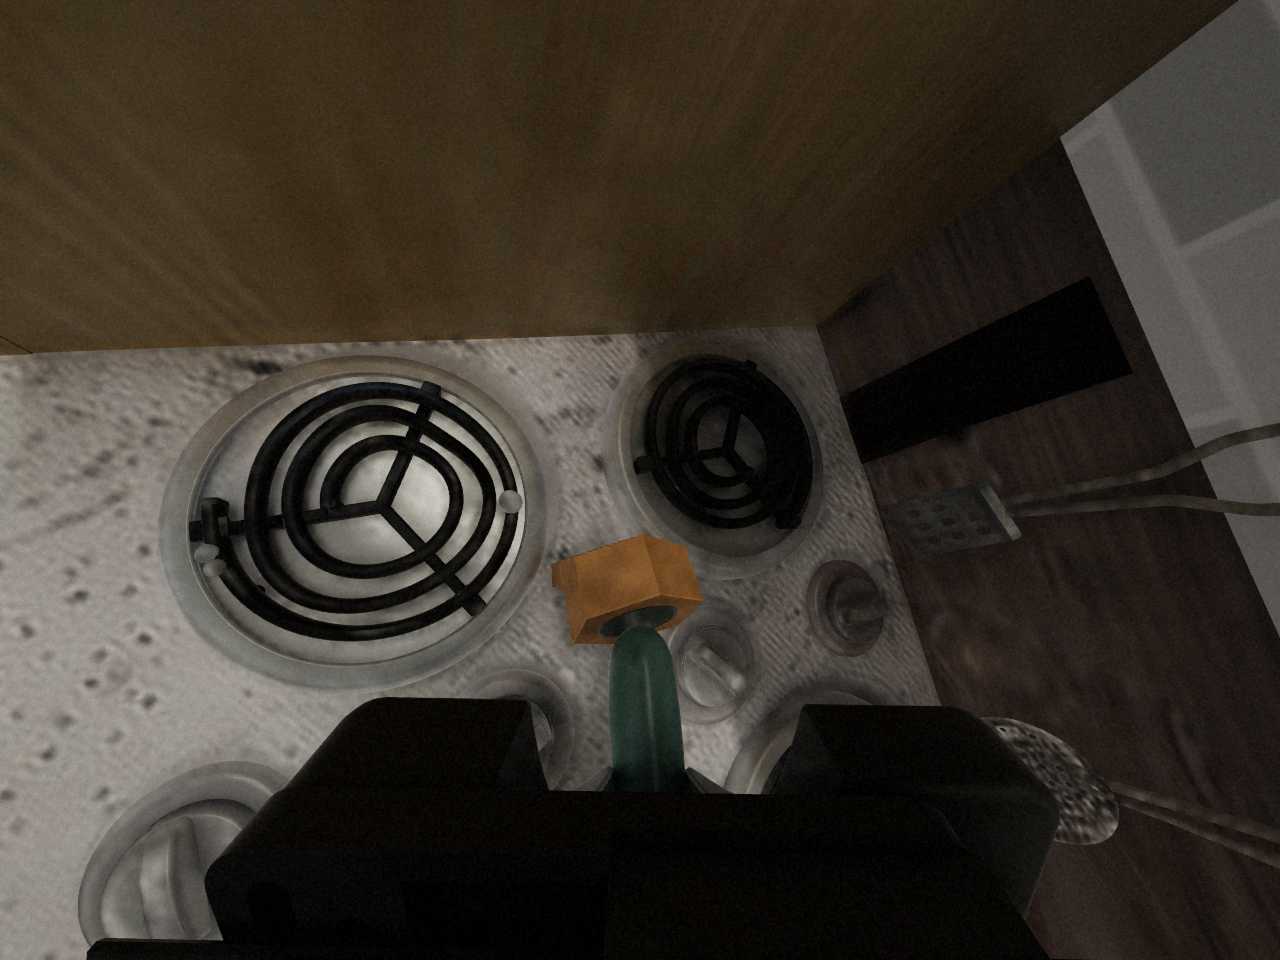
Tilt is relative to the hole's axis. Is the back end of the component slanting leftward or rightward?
It slants leftward.
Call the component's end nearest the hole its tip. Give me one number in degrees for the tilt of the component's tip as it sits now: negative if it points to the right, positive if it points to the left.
-10°
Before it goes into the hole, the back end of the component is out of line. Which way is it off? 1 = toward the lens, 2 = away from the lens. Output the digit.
2
